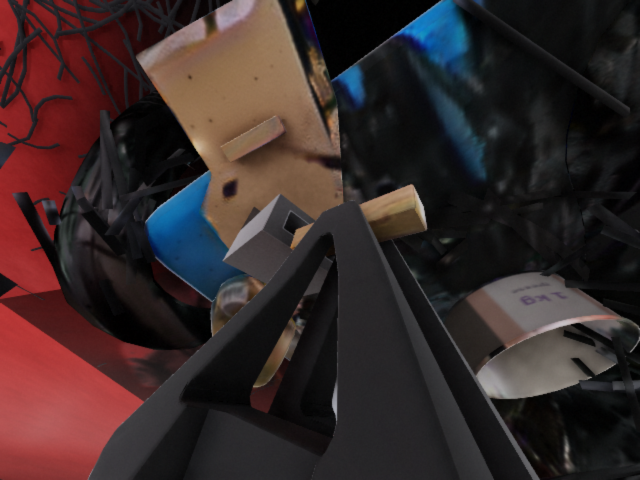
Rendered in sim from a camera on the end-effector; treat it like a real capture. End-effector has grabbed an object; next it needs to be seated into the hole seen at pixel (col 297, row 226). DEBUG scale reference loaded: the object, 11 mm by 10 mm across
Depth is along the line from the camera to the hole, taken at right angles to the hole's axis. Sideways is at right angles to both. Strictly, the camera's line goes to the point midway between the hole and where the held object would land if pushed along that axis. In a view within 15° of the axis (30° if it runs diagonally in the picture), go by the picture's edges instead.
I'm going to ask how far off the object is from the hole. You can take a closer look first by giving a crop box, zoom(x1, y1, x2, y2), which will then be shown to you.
zoom(270, 180, 420, 330)
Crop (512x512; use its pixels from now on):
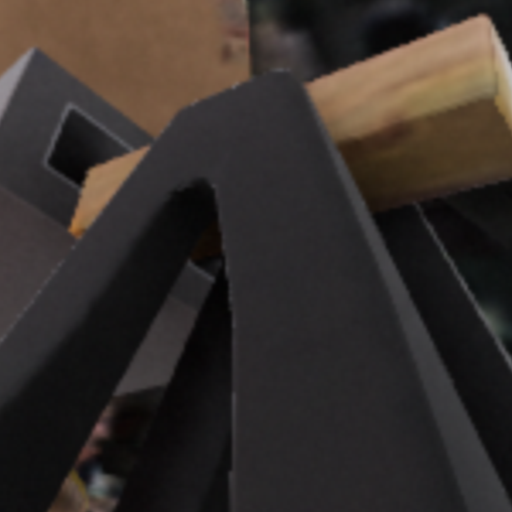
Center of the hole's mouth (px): [92, 158]
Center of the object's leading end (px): [106, 223]
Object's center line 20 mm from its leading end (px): [239, 180]
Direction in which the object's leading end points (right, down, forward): [-0.78, 0.25, 0.58]
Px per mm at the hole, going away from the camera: 5.2
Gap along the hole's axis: 5.7 mm
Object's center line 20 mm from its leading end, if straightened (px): [218, 164]
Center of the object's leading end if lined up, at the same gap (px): [117, 142]
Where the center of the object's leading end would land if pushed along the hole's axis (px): [81, 237]
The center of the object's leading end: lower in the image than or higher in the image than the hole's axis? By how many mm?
8.3 mm lower
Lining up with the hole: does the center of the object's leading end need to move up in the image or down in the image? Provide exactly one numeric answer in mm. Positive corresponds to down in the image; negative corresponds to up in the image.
-8.3
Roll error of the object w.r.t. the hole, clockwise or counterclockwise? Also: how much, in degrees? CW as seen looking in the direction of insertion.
1° counterclockwise
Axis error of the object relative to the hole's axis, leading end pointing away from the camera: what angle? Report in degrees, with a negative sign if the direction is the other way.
-7
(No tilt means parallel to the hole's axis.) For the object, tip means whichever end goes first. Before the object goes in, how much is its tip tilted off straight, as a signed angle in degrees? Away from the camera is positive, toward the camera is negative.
-7°
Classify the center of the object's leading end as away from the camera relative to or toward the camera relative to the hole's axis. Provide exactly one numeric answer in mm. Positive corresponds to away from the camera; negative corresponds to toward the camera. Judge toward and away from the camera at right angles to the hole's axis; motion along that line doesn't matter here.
-9.1
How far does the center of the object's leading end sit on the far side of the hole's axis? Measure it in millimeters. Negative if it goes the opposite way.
-9.1
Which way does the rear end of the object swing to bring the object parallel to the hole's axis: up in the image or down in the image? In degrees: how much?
8° up
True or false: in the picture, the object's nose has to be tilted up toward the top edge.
False
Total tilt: 10°
